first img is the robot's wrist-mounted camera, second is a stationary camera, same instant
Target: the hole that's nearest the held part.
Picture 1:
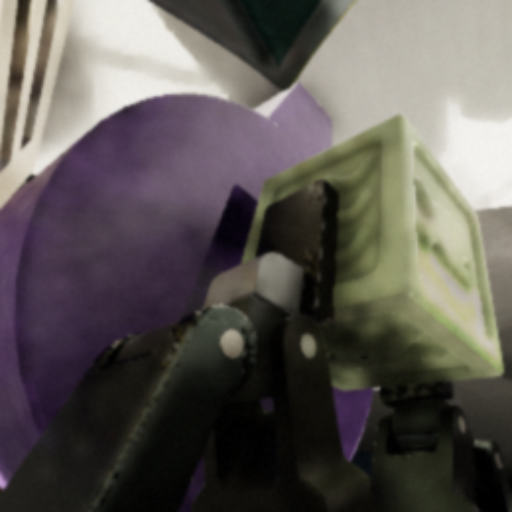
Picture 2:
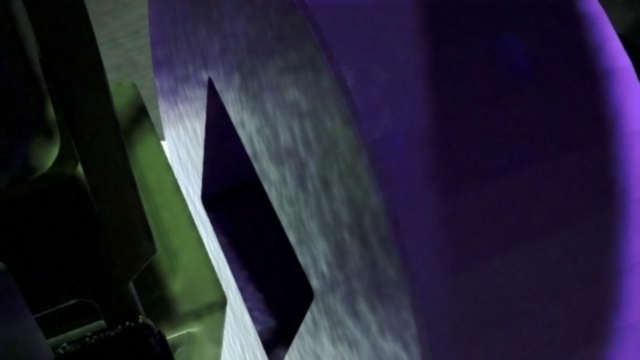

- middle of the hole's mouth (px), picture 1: (268, 284)
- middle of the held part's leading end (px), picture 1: (301, 284)
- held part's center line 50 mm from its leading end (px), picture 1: (439, 245)
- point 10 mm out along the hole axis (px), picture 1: (289, 278)
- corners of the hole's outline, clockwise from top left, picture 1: (235, 182), (325, 256), (303, 389), (177, 328)
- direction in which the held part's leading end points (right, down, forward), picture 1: [-0.80, 0.32, 0.51]
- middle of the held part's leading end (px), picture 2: (180, 244)
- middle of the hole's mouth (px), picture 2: (244, 236)
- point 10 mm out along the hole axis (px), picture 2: (203, 250)
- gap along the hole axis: 14.7 mm
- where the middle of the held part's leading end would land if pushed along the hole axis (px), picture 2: (242, 224)
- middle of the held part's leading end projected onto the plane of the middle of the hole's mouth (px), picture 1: (270, 292)
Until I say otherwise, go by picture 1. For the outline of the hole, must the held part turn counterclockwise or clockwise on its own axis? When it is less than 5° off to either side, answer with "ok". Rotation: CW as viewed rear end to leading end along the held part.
ok
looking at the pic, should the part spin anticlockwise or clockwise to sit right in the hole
clockwise
